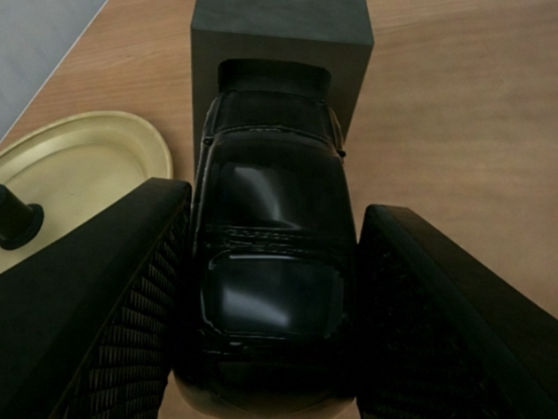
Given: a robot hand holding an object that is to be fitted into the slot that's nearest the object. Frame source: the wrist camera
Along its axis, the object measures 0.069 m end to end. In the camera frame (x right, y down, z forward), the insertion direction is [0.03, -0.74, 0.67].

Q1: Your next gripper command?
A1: Tilt the object's tail end 5° to the far side, pivoting on its leading end. Move the object 5.2 mm to the far side. Then slide it straight in.
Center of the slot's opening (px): (273, 81)
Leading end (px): (272, 102)
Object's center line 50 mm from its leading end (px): (268, 291)
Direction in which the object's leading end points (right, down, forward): [0.03, -0.68, 0.74]
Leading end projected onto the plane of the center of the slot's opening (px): (273, 65)
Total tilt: 5°
